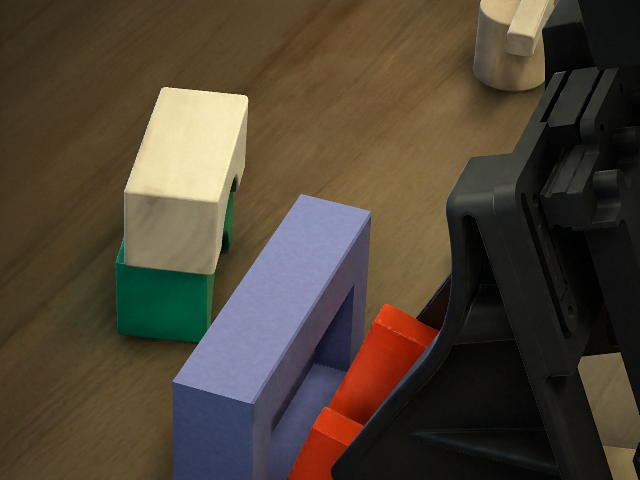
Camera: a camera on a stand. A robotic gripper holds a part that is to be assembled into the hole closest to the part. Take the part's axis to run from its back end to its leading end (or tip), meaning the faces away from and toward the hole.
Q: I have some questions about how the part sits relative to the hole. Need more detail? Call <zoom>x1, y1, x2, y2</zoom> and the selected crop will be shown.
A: <zoom>100, 100, 480, 480</zoom>
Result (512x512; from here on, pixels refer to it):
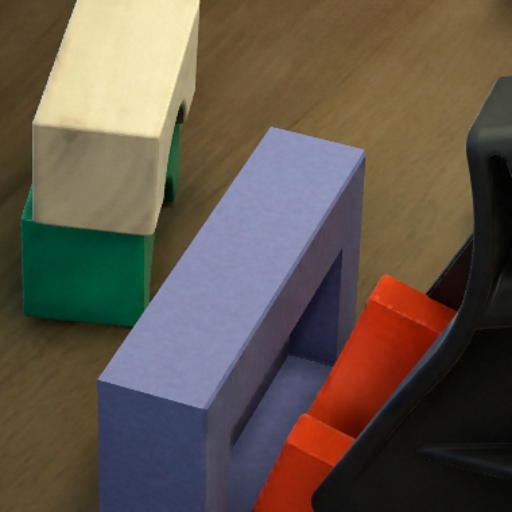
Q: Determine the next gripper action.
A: Swing the part's back end 13 deg up in the image and 11 deg towards the camera, pivoting on its leading end. Then push it straight in.
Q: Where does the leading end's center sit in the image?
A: [313, 398]
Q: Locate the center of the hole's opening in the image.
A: [286, 398]
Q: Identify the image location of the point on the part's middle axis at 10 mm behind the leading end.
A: [356, 421]
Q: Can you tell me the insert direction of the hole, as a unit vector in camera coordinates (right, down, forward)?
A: [-0.93, -0.24, 0.27]
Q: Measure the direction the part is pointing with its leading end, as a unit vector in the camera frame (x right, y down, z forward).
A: [-0.88, -0.47, 0.09]
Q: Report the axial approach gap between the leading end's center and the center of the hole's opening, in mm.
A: 6.0 mm
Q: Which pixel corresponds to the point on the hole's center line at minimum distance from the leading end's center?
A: [313, 405]
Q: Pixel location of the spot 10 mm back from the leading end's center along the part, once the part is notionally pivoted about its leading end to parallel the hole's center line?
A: [359, 411]
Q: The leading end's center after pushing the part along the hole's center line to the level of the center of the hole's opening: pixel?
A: [286, 391]
